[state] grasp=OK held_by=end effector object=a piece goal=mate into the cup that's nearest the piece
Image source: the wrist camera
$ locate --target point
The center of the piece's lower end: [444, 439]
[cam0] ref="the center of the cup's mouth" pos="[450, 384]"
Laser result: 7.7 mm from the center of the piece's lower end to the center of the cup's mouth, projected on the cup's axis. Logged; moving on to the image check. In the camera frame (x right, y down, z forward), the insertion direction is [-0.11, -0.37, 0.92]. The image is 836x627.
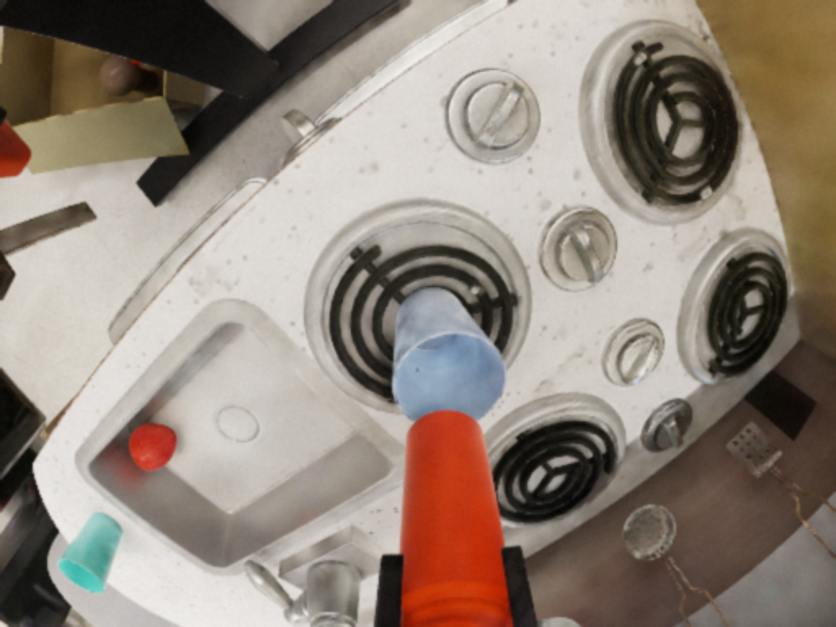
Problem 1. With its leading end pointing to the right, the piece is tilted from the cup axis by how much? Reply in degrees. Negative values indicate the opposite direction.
7

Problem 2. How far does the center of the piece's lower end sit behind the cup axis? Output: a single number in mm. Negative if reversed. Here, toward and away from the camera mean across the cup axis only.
21.4
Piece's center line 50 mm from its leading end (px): [451, 531]
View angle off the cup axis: 33°
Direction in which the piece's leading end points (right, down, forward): [0.01, -0.38, 0.93]
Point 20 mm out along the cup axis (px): [460, 411]
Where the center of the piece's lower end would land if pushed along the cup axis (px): [442, 429]
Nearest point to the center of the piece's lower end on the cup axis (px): [454, 394]
